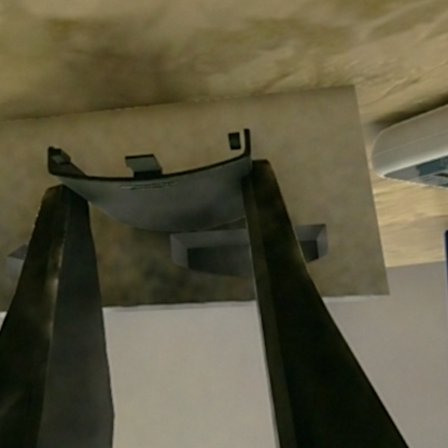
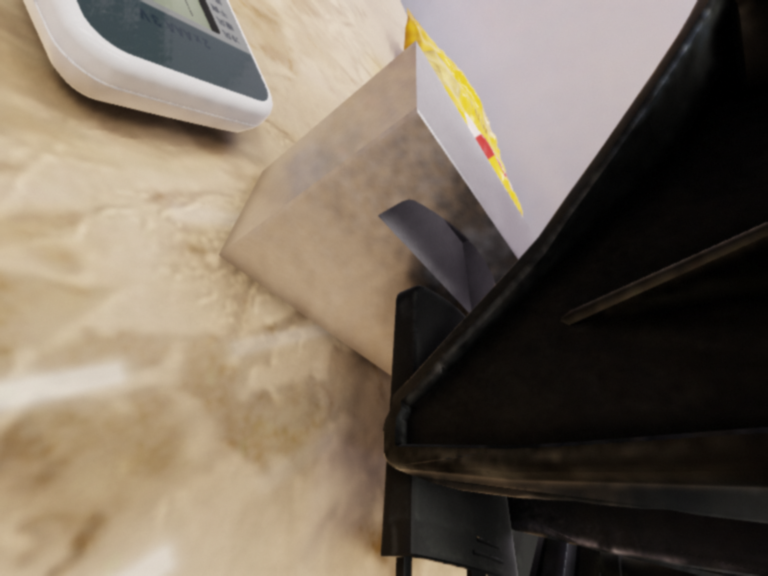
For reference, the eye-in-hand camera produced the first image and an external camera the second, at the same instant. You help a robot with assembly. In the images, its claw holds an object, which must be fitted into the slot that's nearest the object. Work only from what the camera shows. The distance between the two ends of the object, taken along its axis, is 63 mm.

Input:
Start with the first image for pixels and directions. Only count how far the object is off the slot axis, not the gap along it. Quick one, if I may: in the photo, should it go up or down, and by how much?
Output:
Down, 10.0 mm
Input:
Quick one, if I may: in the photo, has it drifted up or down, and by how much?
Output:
Up, 10.0 mm
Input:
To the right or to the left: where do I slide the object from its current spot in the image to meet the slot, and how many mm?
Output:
To the right, 16.7 mm
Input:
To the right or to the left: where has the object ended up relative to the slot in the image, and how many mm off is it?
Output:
To the left, 16.7 mm
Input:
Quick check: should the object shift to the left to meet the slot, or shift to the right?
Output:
It should shift to the right.
